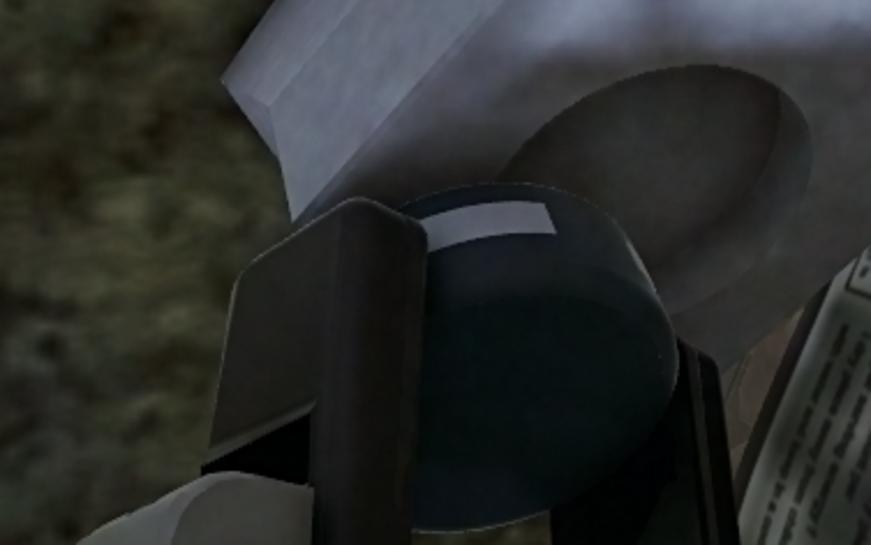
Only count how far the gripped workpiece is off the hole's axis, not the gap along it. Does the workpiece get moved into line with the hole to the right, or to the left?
right

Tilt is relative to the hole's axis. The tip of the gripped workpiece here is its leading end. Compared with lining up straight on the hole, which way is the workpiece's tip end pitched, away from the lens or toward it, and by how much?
Away from the lens, 4°

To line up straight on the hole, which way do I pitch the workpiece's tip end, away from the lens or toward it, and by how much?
Toward the lens, 4°

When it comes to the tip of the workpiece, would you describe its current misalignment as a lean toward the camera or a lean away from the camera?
Away
